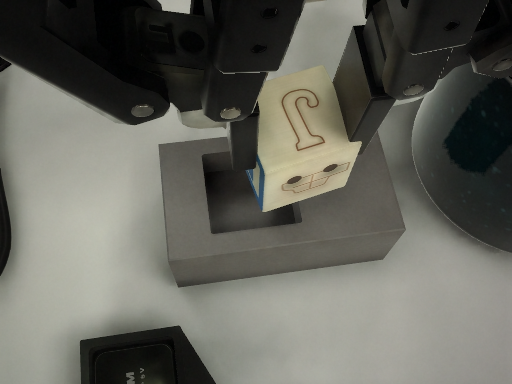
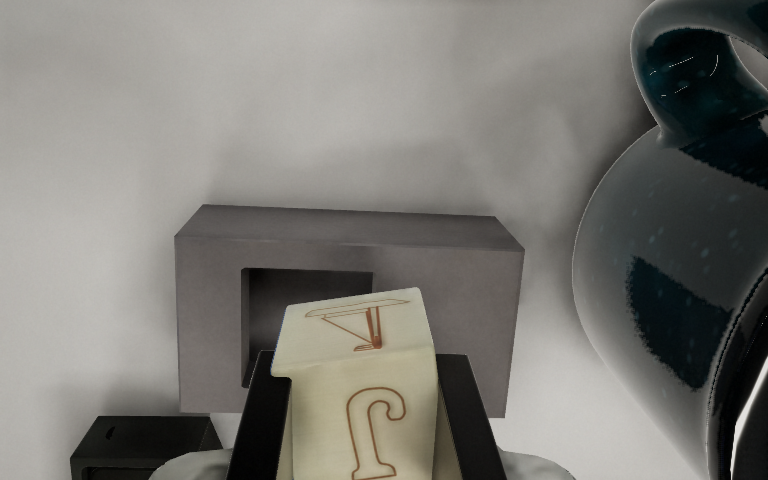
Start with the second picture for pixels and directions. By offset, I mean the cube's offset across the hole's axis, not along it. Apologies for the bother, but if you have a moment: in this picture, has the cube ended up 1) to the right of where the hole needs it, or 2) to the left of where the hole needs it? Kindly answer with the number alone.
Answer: 1
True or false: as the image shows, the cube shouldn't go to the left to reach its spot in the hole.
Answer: False
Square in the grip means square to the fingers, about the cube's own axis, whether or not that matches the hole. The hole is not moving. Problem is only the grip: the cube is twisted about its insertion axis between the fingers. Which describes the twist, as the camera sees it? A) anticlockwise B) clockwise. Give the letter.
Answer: A
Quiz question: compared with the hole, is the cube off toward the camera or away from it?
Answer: Toward it
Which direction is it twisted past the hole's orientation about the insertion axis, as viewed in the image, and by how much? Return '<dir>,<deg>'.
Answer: counterclockwise,11.0
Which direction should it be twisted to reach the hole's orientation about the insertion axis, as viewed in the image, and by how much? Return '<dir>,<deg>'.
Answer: clockwise,11.0
